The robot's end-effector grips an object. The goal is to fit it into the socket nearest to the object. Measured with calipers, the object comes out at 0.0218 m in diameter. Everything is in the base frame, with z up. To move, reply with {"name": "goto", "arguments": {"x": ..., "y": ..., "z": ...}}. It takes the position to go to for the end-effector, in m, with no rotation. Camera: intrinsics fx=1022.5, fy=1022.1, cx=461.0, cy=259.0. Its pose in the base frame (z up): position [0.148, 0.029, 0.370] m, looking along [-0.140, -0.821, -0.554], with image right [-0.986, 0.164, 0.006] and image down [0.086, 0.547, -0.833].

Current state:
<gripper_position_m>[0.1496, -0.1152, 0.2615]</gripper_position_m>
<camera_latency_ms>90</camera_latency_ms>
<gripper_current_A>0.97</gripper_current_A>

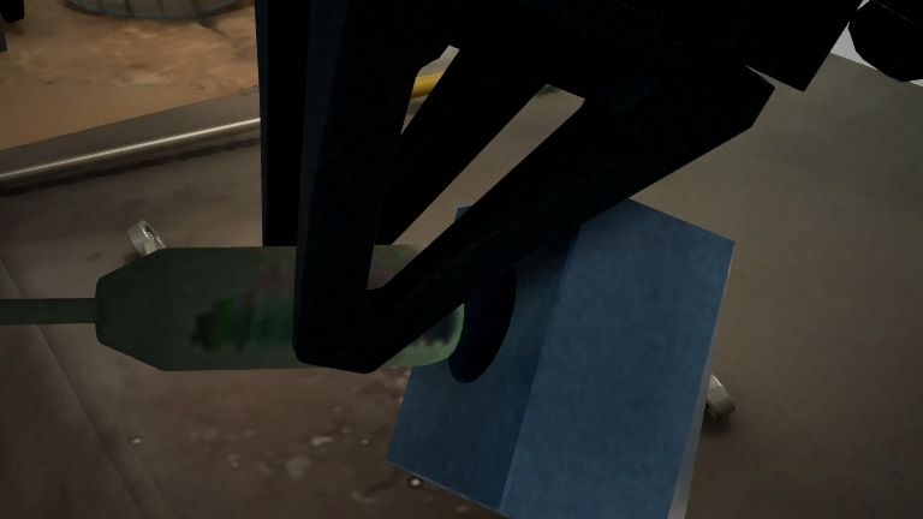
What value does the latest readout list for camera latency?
90 ms
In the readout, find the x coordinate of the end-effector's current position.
0.1496
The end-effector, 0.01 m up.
{"name": "goto", "arguments": {"x": 0.1496, "y": -0.1152, "z": 0.2715}}
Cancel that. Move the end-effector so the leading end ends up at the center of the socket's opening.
{"name": "goto", "arguments": {"x": 0.1425, "y": -0.1150, "z": 0.2578}}
